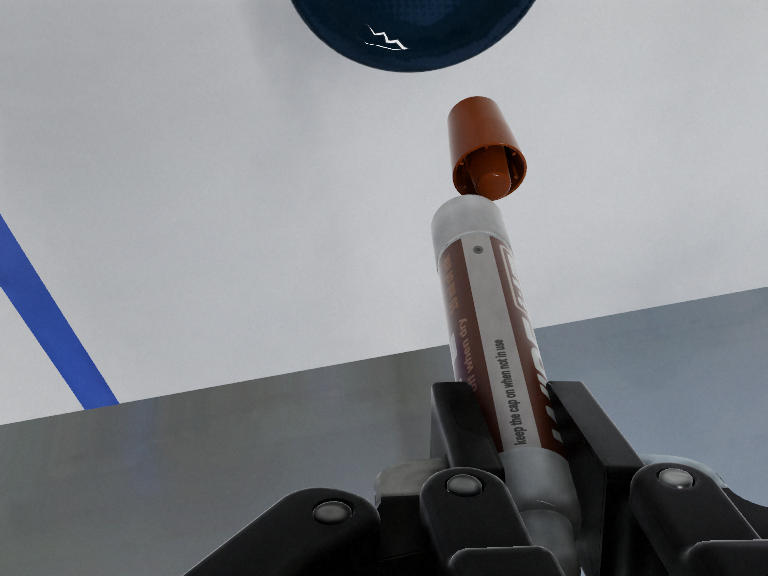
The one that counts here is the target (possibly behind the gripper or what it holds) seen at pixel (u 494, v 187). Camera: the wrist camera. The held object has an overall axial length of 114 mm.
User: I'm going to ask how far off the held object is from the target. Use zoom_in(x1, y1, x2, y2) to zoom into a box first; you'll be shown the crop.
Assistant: zoom_in(330, 150, 540, 360)
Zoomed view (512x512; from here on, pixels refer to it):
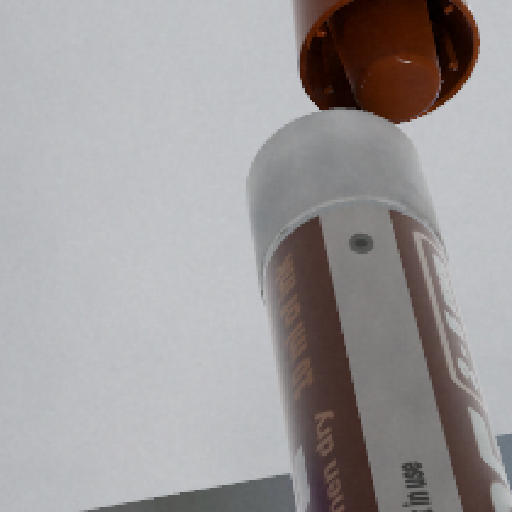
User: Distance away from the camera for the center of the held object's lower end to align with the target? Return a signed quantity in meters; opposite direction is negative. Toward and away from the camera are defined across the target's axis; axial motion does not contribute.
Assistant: -0.0042
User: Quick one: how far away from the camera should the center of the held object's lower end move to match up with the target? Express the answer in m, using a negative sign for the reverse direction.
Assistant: -0.0042
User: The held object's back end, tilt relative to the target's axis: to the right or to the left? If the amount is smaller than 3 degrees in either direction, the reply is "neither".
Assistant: neither
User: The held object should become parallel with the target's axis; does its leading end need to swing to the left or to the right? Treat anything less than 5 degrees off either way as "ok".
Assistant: ok
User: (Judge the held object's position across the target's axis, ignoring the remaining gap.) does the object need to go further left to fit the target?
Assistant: no
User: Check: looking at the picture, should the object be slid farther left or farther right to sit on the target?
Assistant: Farther right
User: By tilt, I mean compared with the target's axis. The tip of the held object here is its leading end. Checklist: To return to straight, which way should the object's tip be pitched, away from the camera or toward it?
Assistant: The tip should be pitched 10° toward the camera.
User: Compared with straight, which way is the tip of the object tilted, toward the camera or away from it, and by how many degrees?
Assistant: Away from the camera, 10°
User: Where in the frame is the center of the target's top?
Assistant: x=399, y=92
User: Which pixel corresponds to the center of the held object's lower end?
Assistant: x=334, y=184
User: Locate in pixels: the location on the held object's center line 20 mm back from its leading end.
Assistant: x=359, y=301
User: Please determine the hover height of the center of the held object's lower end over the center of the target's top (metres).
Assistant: 0.0059
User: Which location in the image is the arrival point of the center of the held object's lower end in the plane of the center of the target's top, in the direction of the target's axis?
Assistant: x=324, y=145
